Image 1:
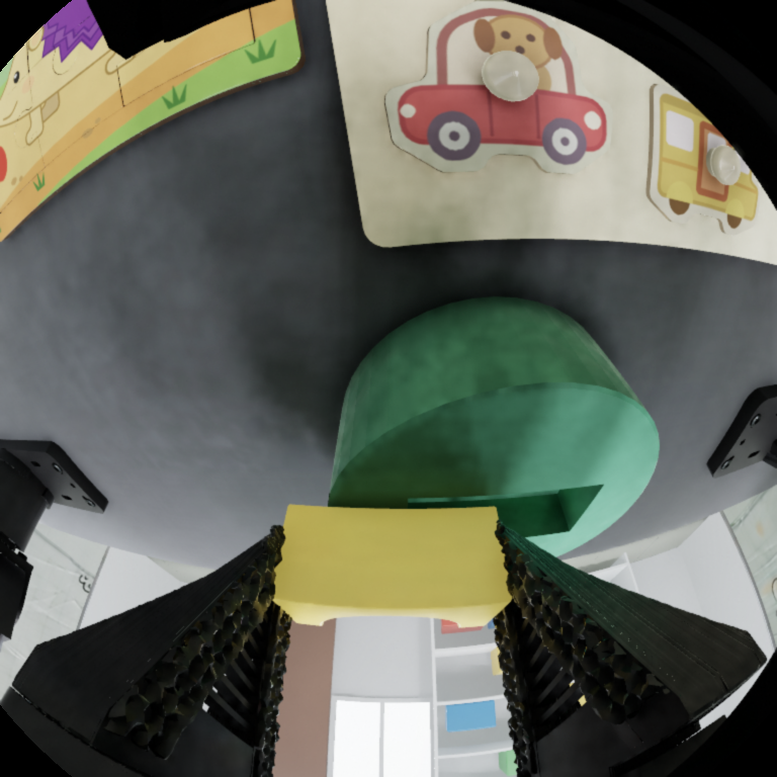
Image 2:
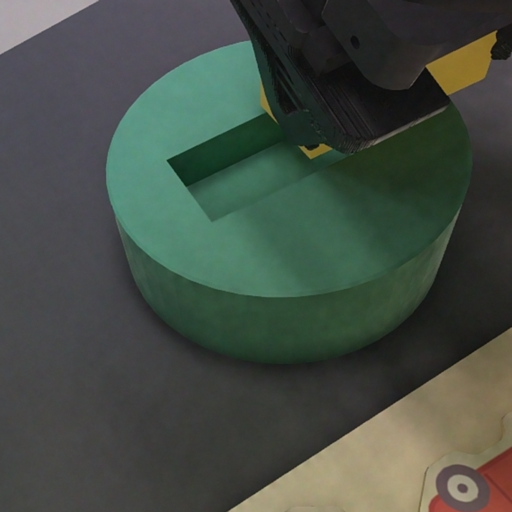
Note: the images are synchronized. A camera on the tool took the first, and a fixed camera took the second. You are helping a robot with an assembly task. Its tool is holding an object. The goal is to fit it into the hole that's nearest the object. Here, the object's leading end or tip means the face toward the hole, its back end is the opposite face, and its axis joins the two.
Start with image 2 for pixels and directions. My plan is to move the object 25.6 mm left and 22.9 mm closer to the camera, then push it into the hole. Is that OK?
Yes. It's already straight, so go ahead.
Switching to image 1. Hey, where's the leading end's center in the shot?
(391, 530)
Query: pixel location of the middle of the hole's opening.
(503, 519)
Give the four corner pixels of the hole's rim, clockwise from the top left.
(408, 498), (604, 484), (569, 531), (405, 544)
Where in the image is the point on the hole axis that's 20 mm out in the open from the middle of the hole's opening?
(514, 579)
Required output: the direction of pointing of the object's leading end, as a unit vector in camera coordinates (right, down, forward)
[0.02, -0.63, 0.78]
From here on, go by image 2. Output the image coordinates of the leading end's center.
(368, 94)
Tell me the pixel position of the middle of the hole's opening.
(274, 148)
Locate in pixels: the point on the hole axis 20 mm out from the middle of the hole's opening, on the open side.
(275, 99)
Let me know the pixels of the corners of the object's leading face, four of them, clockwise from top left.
(260, 107), (421, 32), (484, 79), (310, 160)
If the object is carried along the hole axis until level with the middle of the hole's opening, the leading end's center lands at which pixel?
(367, 95)
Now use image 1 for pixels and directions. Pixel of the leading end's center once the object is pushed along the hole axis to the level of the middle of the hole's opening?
(391, 529)
